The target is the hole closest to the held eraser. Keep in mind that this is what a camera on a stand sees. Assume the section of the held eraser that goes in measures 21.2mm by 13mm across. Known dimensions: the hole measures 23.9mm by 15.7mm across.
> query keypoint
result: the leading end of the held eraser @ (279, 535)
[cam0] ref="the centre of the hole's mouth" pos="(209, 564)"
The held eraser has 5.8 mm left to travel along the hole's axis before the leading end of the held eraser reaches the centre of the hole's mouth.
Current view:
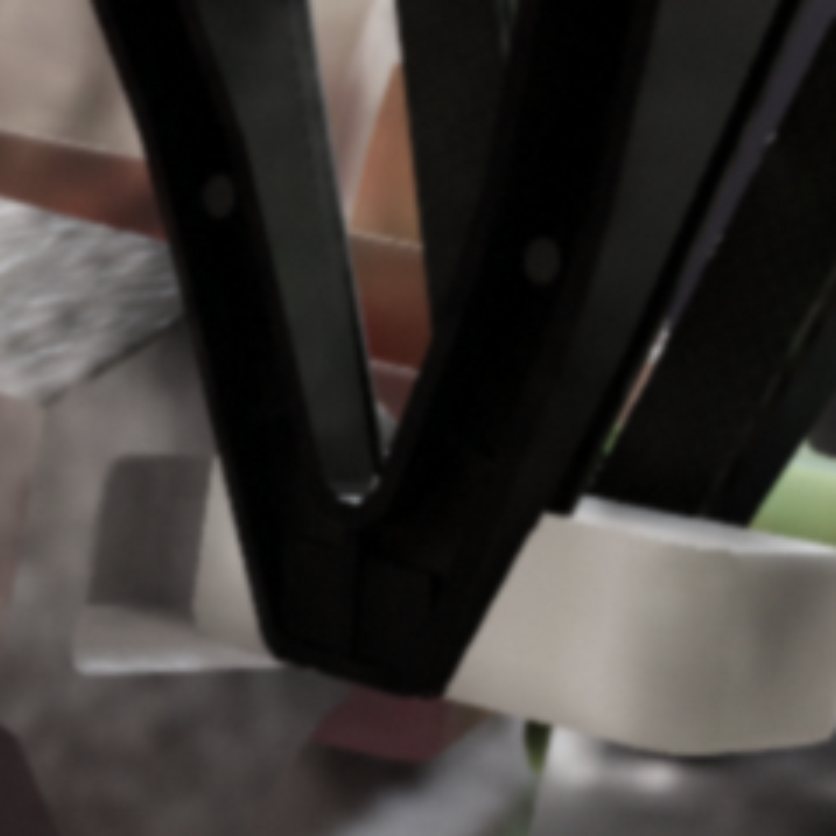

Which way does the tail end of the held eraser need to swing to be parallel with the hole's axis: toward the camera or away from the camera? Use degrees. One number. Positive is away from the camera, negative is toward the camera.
0
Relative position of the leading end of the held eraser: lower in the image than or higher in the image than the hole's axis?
Higher
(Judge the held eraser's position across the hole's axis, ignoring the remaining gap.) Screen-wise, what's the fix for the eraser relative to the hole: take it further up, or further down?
Take it further down on the screen.
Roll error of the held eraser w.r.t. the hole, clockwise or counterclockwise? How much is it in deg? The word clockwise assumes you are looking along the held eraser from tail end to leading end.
1° clockwise
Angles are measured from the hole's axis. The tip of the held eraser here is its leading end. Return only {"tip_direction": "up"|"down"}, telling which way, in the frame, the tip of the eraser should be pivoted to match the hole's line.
{"tip_direction": "up"}
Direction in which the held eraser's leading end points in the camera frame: [-0.83, -0.18, 0.53]
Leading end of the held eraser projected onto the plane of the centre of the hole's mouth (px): (220, 515)
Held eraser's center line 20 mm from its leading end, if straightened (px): (498, 608)
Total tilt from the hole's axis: 4°
